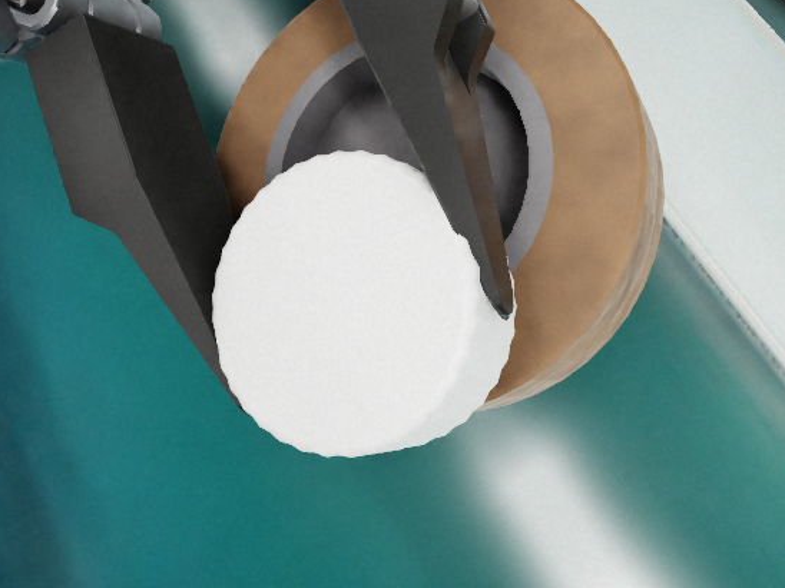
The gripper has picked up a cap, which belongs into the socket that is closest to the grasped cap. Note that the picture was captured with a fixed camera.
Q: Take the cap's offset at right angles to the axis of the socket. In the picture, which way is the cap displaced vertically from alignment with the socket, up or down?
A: Down

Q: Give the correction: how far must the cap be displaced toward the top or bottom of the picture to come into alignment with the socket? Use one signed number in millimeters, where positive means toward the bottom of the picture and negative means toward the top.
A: -19.0 mm

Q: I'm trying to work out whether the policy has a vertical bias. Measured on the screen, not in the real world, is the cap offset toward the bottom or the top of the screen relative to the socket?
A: Bottom

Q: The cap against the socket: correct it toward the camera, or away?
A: away
